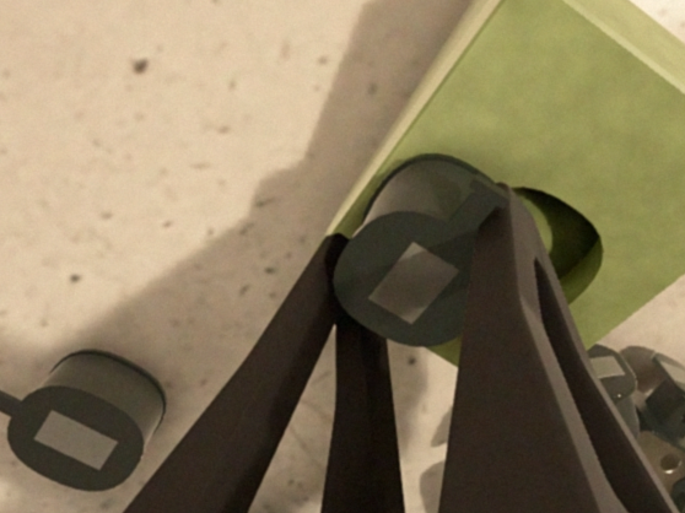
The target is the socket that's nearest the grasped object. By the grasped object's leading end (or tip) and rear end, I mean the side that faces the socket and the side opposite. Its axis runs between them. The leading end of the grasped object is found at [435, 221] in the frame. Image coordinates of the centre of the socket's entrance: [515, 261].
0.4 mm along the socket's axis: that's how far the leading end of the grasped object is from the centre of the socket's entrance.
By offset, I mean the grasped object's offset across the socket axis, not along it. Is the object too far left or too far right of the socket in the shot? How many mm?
Left, 18.6 mm
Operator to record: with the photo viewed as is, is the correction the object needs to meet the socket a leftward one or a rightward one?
Rightward
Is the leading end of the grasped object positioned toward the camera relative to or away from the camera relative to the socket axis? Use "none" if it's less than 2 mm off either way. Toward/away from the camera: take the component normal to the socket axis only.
Toward
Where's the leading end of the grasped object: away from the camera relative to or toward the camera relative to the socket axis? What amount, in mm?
Toward, 5.3 mm
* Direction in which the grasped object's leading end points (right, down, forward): [0.21, -0.58, 0.79]
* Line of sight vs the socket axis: 38°
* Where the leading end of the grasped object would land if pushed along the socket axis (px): [436, 220]
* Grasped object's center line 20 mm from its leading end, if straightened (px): [414, 281]
